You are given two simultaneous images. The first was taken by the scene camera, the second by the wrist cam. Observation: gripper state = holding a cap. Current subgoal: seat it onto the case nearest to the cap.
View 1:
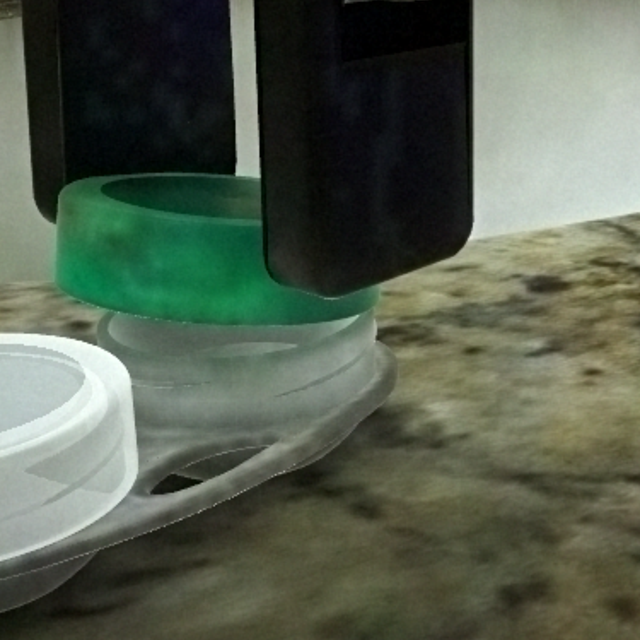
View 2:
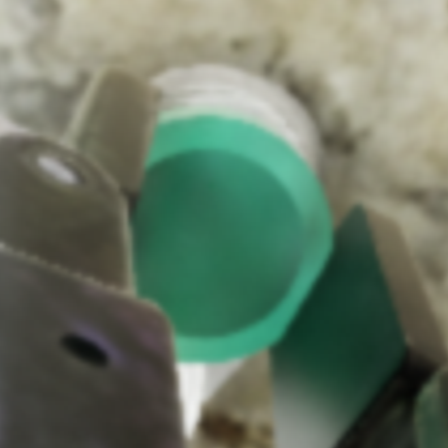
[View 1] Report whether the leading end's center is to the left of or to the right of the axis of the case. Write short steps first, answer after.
Leading end at [220, 288], case at [236, 312]
Gap along the axis ≈ 3.3 mm
Pushed straight on, it lands at [222, 320]
Its miss has a component of 14.5 px to the left
Scale that way ≈ 10.45 px/mm
Offset = 14.5 / 10.45 = 1.4 mm
Final answer: left

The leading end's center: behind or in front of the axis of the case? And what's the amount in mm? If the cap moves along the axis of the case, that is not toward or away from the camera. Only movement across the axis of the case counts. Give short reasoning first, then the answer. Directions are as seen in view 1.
View 1: leading end at [220, 288], case at [236, 312]
View 2: leading end at [202, 225], case at [208, 198]
Let g be the gap along the axis, d the offset away from view 1's camera, and s the offset to the right in view 1
s ≈ -1.4 mm
In view 1 it looks 2.5 mm out along the axis: 0.95 g + 0.32 d = 2.5
In view 2 it looks 3.5 mm out along the axis: 0.38 g - 0.83 d - 0.41 s = 3.5
Solving: g = 3.3 mm, d = -2.0 mm
Final answer: in front, 2.0 mm

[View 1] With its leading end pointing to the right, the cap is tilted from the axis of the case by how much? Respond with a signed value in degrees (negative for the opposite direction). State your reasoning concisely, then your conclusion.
Leading end at [220, 288]
10 mm back along its center line: [228, 187]
If it were straight, that would be at [212, 189]
The difference has a component of 15.8 px to the right
At about 10.71 px/mm, that's 15.8 / 10.71 = 1.5 mm
Its rear end leans asin(1.5 / 10) = 9° that way, so its leading end points to the left
Final answer: -9

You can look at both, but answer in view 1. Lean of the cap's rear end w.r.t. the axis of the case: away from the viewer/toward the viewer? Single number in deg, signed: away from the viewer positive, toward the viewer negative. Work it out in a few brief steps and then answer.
Leading end at [220, 288]
10 mm back along its center line: [228, 187]
If it were straight, that would be at [212, 189]
The difference has a component of 2.4 px away from the viewer
At about 2.64 px/mm, that's 2.4 / 2.64 = 0.9 mm
Its rear end leans asin(0.9 / 10) = 5° that way, so its leading end points toward the viewer
Final answer: 5
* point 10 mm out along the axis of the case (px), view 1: [229, 215]
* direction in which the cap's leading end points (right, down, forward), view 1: [-0.11, 0.98, 0.15]
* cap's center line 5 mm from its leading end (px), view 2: [204, 236]
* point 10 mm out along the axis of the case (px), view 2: [204, 229]
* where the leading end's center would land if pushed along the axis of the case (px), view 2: [203, 215]

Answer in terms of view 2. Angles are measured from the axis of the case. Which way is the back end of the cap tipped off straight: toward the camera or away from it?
The back end is tipped toward the camera.

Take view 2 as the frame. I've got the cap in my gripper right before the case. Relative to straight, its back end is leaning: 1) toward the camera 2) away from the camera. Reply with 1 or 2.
1
